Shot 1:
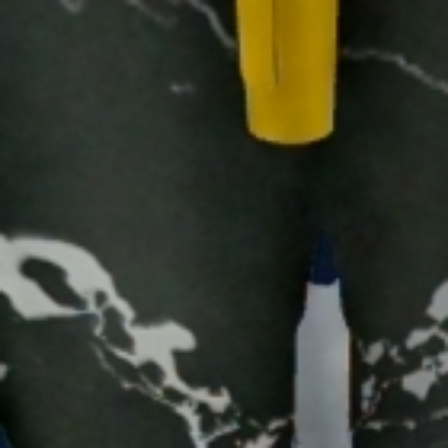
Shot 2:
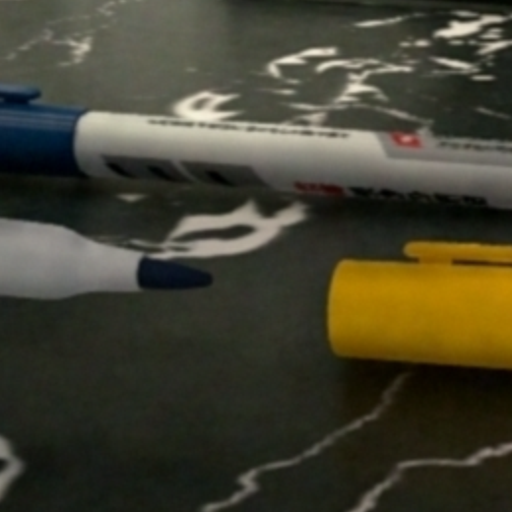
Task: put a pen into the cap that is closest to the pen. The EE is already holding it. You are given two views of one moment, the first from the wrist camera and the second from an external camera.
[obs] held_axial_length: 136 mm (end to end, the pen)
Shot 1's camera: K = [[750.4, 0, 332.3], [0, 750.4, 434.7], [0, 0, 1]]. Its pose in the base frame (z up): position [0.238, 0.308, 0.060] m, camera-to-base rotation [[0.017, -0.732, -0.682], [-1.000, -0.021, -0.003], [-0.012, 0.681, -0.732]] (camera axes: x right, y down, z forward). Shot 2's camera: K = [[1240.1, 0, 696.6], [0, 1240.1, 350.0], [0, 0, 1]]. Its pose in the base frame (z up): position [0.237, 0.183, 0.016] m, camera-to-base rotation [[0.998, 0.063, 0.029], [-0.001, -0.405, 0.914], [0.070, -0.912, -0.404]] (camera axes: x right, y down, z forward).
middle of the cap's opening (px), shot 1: (290, 126)
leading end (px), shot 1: (324, 230)
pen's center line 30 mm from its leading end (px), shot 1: (322, 404)
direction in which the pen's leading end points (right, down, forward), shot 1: [0.02, -0.76, -0.64]
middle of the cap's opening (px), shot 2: (340, 308)
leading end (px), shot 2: (213, 280)
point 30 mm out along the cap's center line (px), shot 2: (73, 292)
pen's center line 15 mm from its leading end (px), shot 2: (72, 264)
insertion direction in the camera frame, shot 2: [1.00, 0.06, 0.03]
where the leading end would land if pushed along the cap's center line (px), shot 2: (327, 287)
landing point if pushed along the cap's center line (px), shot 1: (325, 140)
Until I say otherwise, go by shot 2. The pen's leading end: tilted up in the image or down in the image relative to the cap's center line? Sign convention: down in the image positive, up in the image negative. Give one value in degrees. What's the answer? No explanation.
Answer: 3
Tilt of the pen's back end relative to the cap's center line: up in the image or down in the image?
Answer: up
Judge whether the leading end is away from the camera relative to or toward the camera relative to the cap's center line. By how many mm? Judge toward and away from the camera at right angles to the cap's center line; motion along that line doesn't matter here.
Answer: toward, 6 mm
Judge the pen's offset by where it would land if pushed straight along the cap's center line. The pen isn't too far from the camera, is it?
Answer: No, it isn't.
